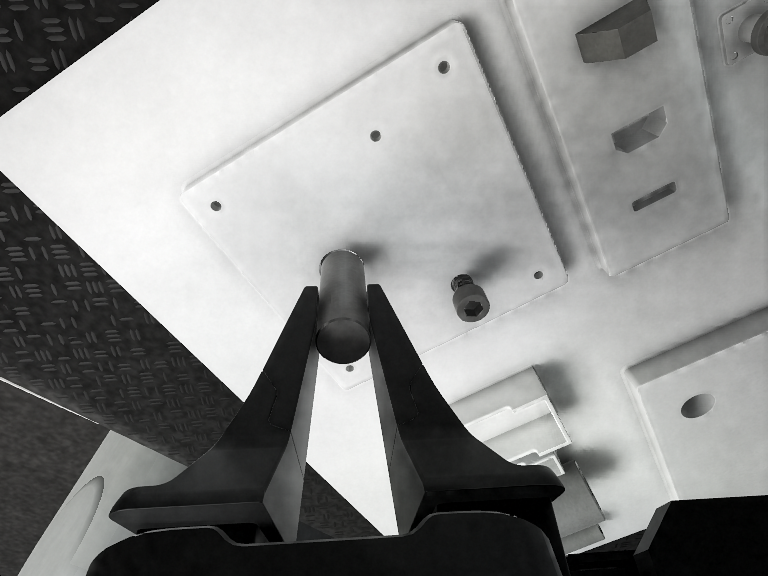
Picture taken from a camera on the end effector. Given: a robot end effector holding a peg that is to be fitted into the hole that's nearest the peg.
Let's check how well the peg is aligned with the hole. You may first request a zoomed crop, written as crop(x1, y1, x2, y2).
crop(200, 160, 420, 380)
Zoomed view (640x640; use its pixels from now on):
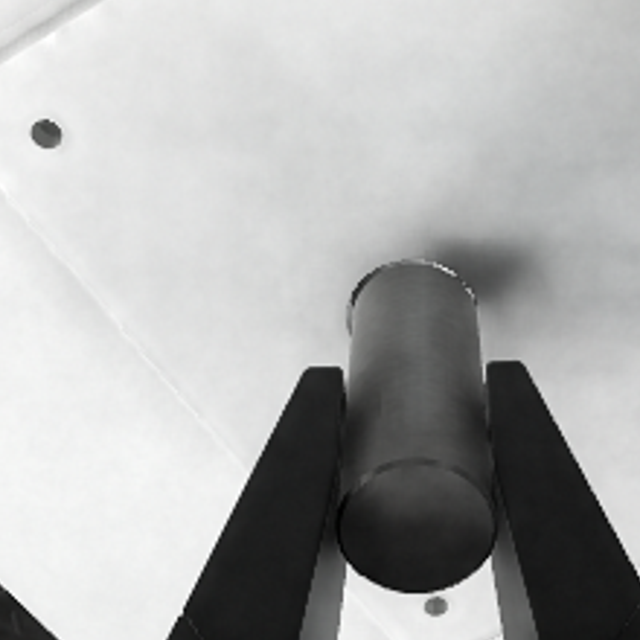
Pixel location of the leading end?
x=415, y=319
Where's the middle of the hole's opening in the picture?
x=412, y=317
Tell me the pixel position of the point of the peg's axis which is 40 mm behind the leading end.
x=416, y=481
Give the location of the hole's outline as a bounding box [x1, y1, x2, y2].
[347, 260, 476, 372]
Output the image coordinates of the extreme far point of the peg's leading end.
x=416, y=374
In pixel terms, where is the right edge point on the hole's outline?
x=476, y=315
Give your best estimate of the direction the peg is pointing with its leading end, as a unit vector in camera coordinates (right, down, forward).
[-0.08, -0.45, 0.89]
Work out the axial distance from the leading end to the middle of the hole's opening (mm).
7 mm
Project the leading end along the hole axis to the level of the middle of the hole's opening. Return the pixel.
x=414, y=294
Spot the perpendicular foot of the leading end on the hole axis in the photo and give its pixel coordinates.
x=412, y=342
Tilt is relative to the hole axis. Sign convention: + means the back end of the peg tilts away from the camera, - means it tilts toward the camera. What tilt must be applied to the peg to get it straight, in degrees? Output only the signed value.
+5
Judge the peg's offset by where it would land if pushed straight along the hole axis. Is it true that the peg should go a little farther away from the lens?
Yes
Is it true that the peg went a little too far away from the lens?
No
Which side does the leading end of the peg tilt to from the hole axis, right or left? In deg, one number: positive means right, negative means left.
1
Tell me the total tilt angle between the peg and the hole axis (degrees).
5 deg
